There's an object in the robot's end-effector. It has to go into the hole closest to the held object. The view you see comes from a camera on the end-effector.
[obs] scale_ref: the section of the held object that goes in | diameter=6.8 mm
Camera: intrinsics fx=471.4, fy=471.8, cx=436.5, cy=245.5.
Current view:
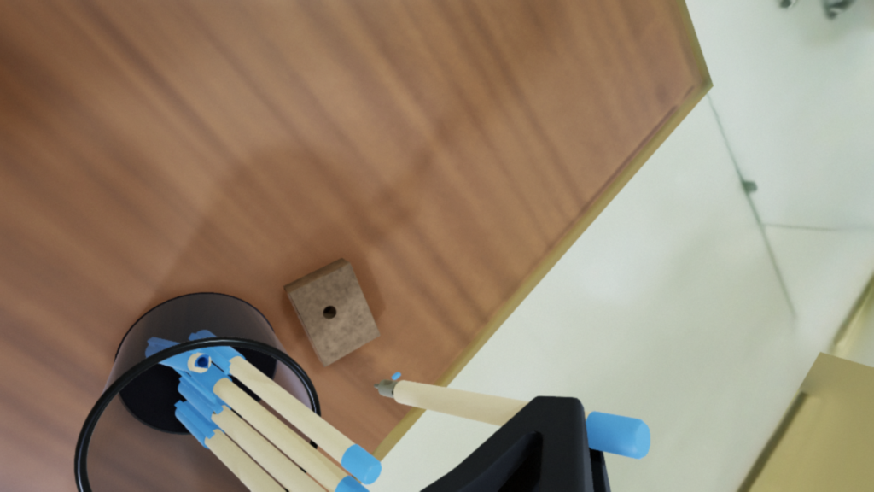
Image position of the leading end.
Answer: (374,385)

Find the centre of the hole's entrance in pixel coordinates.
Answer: (329,312)

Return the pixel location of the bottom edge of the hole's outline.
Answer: (330,319)

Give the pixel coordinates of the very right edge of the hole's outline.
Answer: (336,311)

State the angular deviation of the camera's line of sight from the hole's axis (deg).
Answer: 23.0°

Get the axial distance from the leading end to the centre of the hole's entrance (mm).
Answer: 91.2 mm

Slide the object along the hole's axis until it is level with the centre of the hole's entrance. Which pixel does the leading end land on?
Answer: (319,322)

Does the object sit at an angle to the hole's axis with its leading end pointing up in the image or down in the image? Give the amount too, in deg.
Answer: down, 13.2°

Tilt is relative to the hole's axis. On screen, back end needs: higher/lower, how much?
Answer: Lower, 13.2°

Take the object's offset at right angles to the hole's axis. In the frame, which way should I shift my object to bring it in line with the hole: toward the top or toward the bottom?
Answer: top

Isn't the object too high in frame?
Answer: No

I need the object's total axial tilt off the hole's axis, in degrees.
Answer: 20.0°
